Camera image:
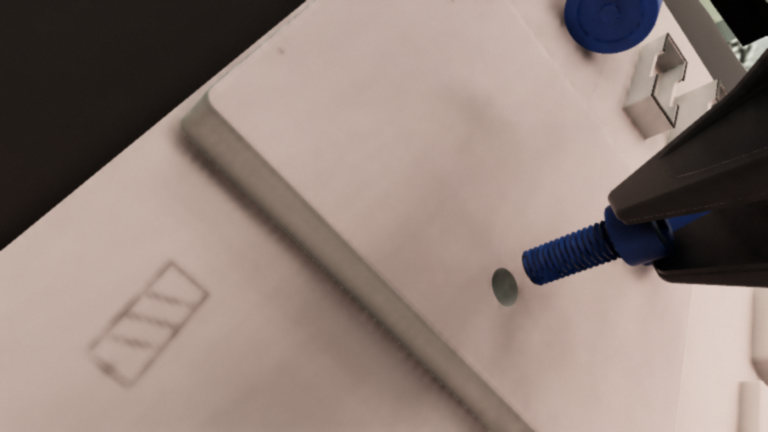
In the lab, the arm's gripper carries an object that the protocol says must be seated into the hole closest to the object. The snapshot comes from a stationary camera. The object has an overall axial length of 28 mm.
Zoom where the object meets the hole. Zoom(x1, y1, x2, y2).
zoom(440, 120, 660, 340)
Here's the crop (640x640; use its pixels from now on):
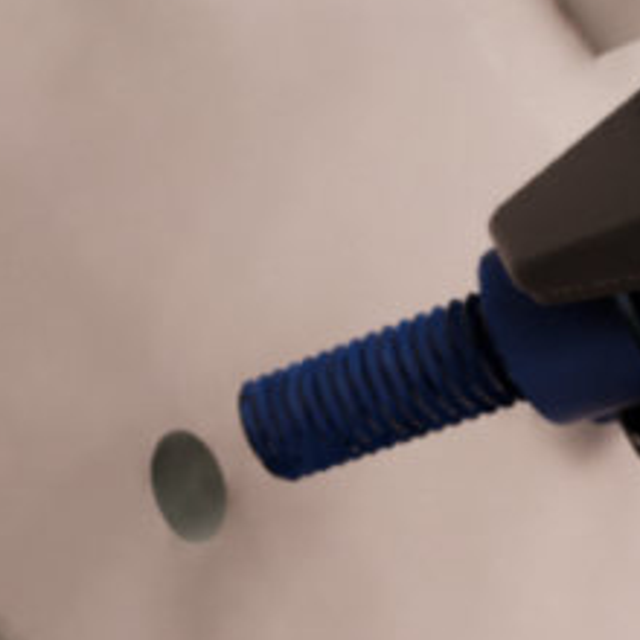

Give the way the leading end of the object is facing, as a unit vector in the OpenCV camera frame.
[-0.71, 0.37, 0.60]

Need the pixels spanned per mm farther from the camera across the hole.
7.8

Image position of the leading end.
[267, 432]

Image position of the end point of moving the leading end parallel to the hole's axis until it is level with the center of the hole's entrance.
[177, 455]

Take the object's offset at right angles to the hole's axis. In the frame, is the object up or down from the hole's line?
It's up from the line in the frame.

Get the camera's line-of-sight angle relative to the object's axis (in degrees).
64

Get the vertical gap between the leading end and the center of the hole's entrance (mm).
8.8

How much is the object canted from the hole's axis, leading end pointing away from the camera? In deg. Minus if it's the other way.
-9

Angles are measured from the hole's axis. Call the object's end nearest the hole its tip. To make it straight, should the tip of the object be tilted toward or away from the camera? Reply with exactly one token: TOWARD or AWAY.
AWAY

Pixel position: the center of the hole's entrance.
[191, 486]

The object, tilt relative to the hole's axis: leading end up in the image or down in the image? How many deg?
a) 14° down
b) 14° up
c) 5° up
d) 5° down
d

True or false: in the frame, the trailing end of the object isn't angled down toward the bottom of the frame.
True

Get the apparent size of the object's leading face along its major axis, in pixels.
111

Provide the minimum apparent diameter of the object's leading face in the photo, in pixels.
48
